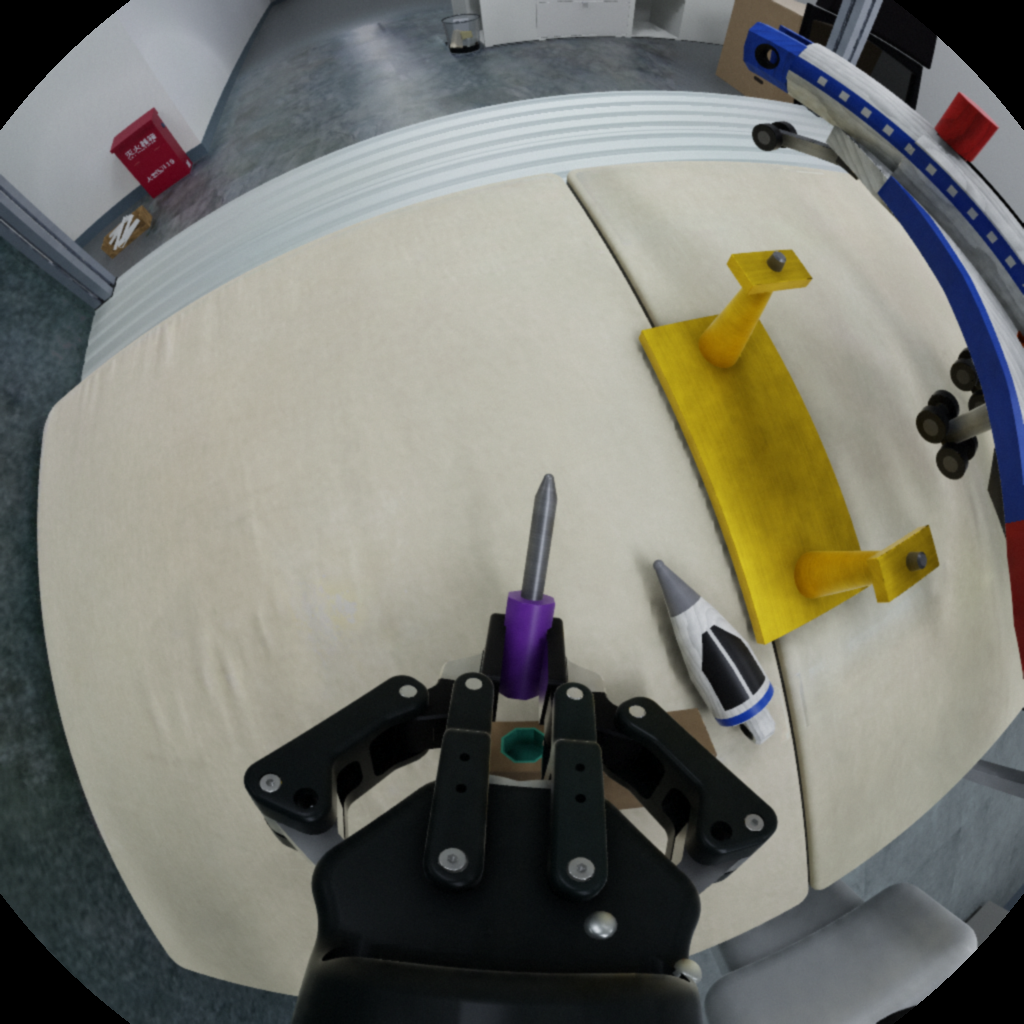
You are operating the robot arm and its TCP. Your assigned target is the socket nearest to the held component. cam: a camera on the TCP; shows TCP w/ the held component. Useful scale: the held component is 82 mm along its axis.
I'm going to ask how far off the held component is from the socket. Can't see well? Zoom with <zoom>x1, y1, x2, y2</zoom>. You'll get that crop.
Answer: <zoom>370, 560, 650, 840</zoom>
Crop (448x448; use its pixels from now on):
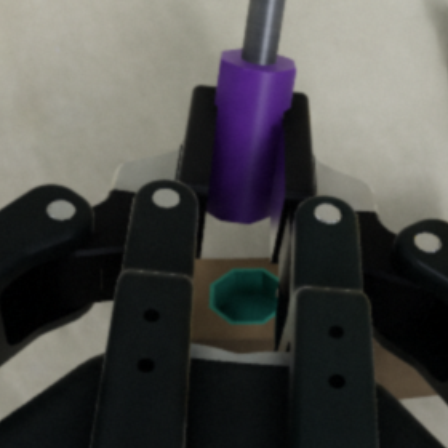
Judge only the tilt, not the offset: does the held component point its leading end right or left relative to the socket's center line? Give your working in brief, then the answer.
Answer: Leading end at [235, 206]
50 mm back along its center line: [266, 7]
If it were straight, that would be at [224, 24]
The difference has a component of 43.7 px right
At about 4.68 px/mm, that's 43.7 / 4.68 = 9.3 mm
Its back end leans asin(9.3 / 50) = 11° that way, so its leading end points left
Final answer: left
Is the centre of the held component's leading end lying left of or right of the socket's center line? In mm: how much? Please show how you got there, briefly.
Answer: Leading end at [235, 206], socket at [248, 295]
Gap along the axis ≈ 30.4 mm
Pushed straight in, it lands at [240, 287]
Its miss has a component of 7.3 px left
Scale that way ≈ 3.79 px/mm
Offset = 7.3 / 3.79 = 1.9 mm
Final answer: 1.9 mm left
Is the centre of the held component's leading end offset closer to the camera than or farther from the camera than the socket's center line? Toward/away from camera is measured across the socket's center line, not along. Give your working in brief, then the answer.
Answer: Leading end at [235, 206], socket at [248, 295]
Gap along the axis ≈ 30.4 mm
Pushed straight in, it lands at [240, 287]
Its miss has a component of 7.9 px farther from the camera
Scale that way ≈ 2.74 px/mm
Offset = 7.9 / 2.74 = 2.9 mm
Final answer: farther
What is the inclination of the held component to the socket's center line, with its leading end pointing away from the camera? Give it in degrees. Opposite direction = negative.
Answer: -14
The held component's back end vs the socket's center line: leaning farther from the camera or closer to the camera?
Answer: farther
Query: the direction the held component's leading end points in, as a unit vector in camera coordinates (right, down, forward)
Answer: [-0.13, 0.99, 0.09]
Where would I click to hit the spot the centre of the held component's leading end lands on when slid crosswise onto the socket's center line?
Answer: [243, 214]
